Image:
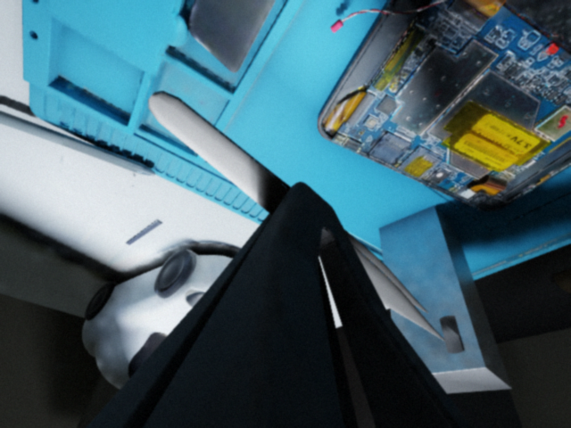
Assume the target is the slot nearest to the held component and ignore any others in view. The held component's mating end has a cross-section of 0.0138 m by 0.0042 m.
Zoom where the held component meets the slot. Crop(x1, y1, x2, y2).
crop(360, 250, 470, 360)
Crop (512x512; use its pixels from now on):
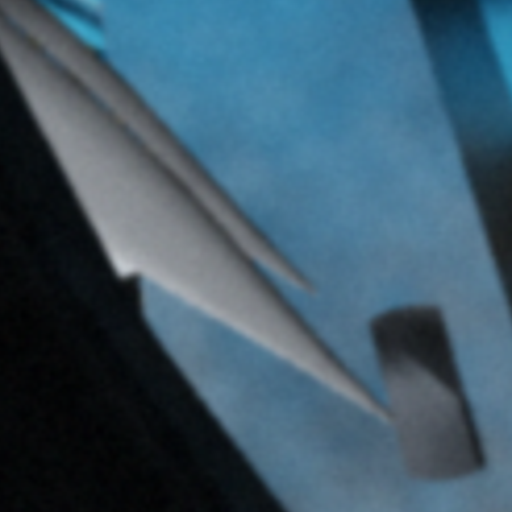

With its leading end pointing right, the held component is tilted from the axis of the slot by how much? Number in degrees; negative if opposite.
0.0

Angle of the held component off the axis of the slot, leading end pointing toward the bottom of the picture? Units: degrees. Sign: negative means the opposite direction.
-0.5

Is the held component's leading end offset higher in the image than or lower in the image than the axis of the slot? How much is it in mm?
lower, 0.3 mm

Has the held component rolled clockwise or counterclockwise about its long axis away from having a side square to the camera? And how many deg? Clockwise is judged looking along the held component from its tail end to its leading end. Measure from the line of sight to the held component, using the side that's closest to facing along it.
clockwise, 20.9 deg

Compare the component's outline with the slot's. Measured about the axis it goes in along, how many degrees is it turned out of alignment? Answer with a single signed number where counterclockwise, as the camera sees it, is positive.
+17.8 degrees

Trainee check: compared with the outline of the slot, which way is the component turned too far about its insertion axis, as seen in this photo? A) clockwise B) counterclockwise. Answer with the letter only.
B

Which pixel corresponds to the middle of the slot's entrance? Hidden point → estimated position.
[424, 389]

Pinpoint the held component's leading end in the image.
[354, 355]

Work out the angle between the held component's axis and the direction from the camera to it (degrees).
27.3 deg

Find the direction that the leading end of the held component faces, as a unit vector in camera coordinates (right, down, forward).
[0.68, 0.53, 0.52]

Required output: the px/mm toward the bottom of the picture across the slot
11.0

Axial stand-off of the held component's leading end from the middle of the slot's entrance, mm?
12.1 mm

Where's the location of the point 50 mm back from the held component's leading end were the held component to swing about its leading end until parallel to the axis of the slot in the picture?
[66, 122]

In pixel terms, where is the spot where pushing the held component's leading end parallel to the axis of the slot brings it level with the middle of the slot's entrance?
[407, 398]

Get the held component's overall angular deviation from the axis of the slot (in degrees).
0.5 deg
